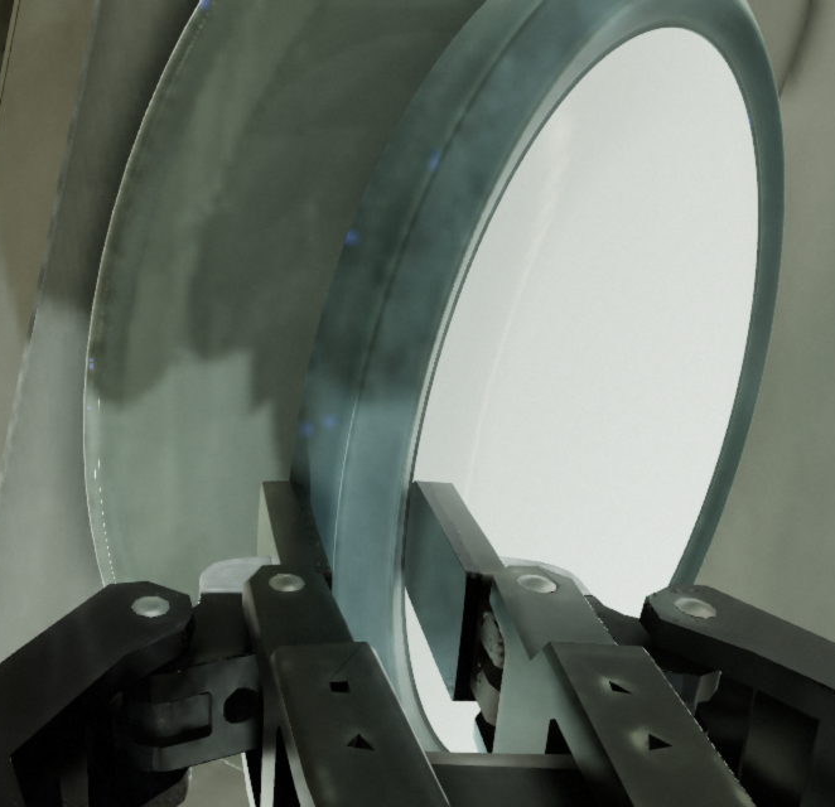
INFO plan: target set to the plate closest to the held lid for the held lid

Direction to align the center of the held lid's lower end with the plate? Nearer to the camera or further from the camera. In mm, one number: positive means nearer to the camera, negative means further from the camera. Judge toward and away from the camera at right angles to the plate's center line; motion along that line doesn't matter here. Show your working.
Leading end at (571, 389), plate at (512, 335)
Gap along the axis ≈ 20.2 mm
Pushed straight in, it lands at (506, 369)
Its miss has a component of 4.4 px further from the camera
Scale that way ≈ 1.98 px/mm
Offset = 4.4 / 1.98 = 2.2 mm
=> +2.2
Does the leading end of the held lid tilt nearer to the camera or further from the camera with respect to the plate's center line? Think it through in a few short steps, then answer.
If it were straight, the held lid would be seen about 62° from end-on
It's seen about 67° from end-on
Its tail end leans 67 - 62 = 5° further from the camera, so its leading end points nearer to the camera
=> nearer
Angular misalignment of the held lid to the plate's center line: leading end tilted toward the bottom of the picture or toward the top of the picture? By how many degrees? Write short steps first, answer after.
Leading end at (571, 389)
10 mm back along its center line: (609, 398)
If it were straight, that would be at (607, 400)
The difference has a component of 2.5 px toward the top of the picture
At about 3.99 px/mm, that's 2.5 / 3.99 = 0.6 mm
Its tail end leans asin(0.6 / 10) = 3° that way, so its leading end points toward the bottom of the picture
=> 3° down
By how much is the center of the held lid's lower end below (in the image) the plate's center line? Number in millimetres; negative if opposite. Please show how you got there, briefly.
Leading end at (571, 389), plate at (512, 335)
Gap along the axis ≈ 20.2 mm
Pushed straight in, it lands at (506, 369)
Its miss has a component of 34.7 px toward the bottom of the picture
Scale that way ≈ 3.68 px/mm
Offset = 34.7 / 3.68 = 9.4 mm
=> +9.4
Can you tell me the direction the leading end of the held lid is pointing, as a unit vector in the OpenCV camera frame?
[-0.70, -0.23, 0.68]
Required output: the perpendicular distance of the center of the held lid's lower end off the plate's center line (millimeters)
9.7
